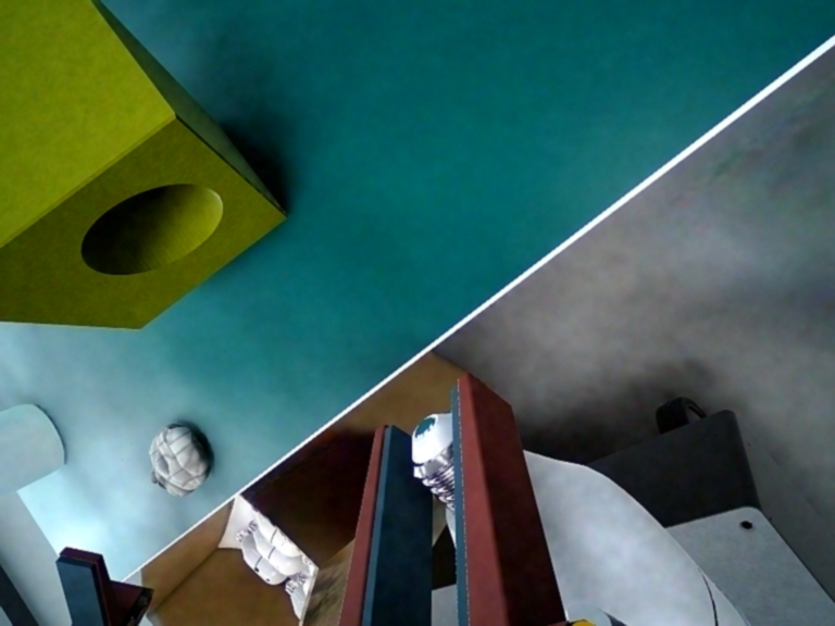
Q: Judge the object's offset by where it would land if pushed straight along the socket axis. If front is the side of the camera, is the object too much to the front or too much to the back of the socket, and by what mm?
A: Too much to the front, 8.1 mm.

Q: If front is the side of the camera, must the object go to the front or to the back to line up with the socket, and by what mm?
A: To the back, 8.1 mm.

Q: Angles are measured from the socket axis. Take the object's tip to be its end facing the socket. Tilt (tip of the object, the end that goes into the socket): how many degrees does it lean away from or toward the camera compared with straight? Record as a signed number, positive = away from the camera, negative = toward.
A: -14°

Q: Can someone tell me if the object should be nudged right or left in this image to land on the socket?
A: It should be nudged left.

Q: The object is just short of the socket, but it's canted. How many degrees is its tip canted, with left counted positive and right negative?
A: +9°
